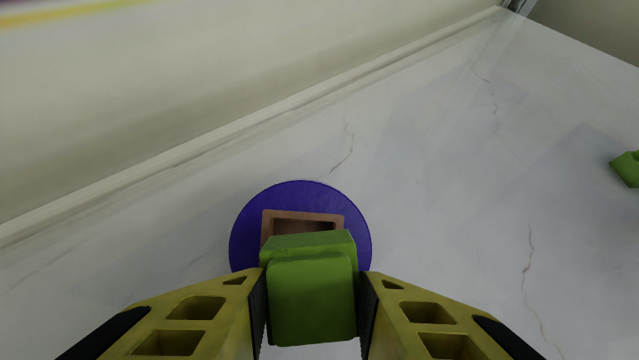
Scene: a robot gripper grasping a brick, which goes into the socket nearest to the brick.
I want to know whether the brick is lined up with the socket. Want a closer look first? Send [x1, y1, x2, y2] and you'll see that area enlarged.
[210, 190, 370, 350]
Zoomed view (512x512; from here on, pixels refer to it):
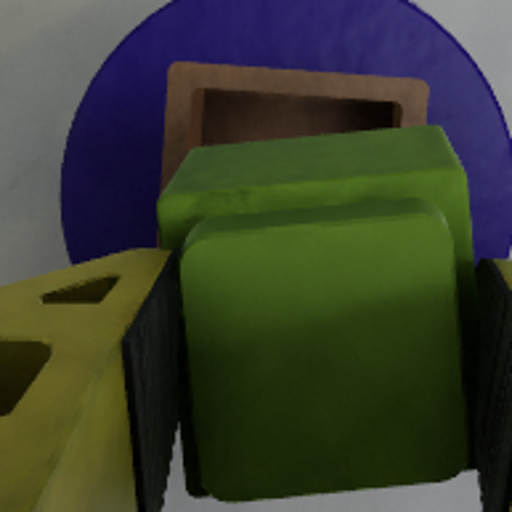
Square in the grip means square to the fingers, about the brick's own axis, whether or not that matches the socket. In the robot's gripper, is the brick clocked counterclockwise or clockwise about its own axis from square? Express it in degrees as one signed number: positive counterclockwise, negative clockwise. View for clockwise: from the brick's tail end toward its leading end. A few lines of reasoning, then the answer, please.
Across its leading end, its midline runs from [200, 273] to [453, 248]
Square in the fingers, that would run from [199, 255] to [454, 266]
So it's rolled about 8° counterclockwise
Answer: 8
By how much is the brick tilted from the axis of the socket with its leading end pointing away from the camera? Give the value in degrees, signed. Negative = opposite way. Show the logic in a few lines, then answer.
If it were straight, the brick would be seen about 22° from end-on
It's seen about 22° from end-on
Its tail end leans 22 - 22 = 0°
Answer: 0
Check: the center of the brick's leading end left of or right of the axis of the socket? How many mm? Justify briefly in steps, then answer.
Leading end at [327, 261], socket at [290, 199]
Gap along the axis ≈ 28.7 mm
Pushed straight in, it lands at [327, 188]
Its miss has a component of 36.5 px right
Scale that way ≈ 6.3 px/mm
Offset = 36.5 / 6.3 = 5.8 mm
Answer: Right, 5.8 mm
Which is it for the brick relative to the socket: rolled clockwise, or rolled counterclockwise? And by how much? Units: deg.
Counterclockwise, 10°
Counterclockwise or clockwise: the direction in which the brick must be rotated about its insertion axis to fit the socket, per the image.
clockwise
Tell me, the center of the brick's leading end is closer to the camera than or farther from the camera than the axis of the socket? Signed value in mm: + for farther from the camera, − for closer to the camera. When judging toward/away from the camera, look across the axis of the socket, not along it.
-2.2
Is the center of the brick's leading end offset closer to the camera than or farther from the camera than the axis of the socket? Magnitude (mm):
Closer, 2.2 mm
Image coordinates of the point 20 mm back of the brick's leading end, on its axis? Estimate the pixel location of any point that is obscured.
[325, 339]
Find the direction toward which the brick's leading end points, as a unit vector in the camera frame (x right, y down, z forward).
[-0.02, -0.05, 1.00]
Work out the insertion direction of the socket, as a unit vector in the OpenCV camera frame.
[-0.03, -0.06, 1.00]
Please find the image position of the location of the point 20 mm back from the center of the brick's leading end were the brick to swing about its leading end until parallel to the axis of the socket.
[327, 340]
